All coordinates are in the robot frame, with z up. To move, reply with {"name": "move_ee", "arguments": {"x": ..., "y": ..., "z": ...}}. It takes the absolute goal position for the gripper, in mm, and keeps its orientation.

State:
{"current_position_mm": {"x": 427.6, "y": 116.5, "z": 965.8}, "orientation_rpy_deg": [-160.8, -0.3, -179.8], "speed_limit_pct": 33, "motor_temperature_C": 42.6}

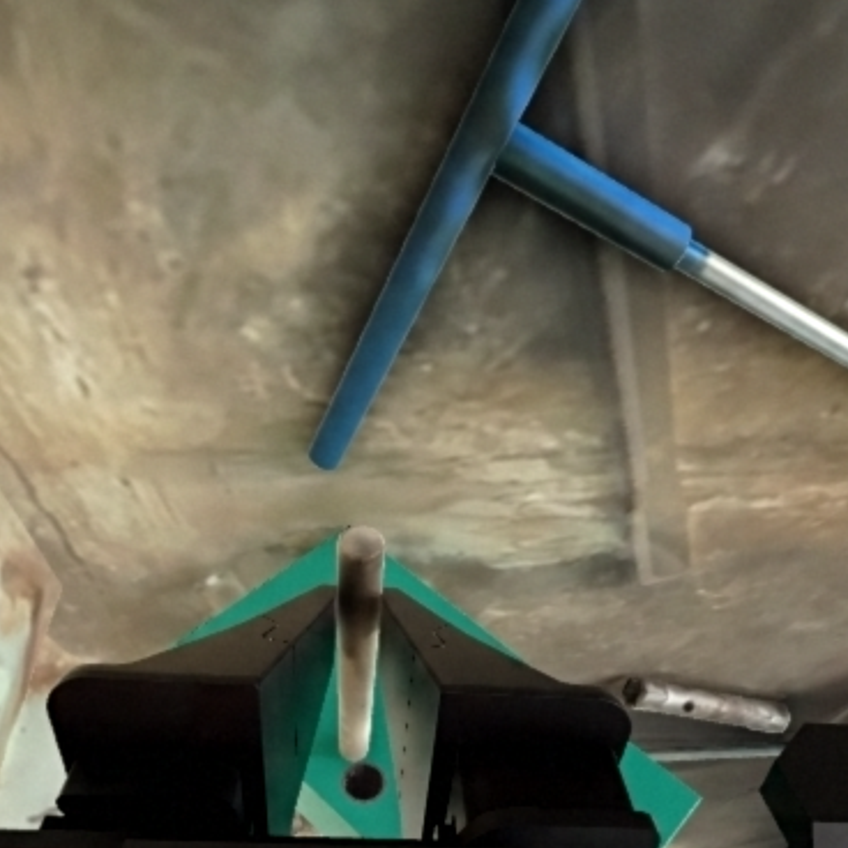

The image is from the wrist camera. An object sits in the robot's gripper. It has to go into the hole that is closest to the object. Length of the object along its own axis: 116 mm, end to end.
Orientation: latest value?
[-160.8, -0.3, -179.8]

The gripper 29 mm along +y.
{"name": "move_ee", "arguments": {"x": 427.6, "y": 145.5, "z": 965.8}}
